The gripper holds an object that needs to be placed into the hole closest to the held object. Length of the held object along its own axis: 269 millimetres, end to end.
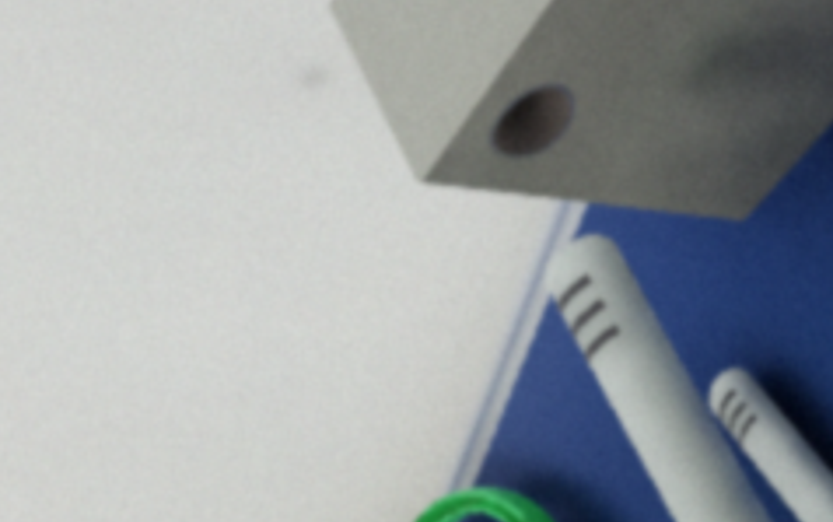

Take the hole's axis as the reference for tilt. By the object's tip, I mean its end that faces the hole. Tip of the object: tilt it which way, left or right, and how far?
2° to the right
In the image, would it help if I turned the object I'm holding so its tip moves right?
Yes
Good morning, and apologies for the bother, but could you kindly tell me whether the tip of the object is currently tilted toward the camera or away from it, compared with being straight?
Toward
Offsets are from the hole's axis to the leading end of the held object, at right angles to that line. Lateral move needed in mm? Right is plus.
2.5 mm
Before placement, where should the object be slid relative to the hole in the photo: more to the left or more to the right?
It should be slid more to the right.
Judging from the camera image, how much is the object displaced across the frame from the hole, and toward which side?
2.5 mm toward the left
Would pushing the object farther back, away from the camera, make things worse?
No
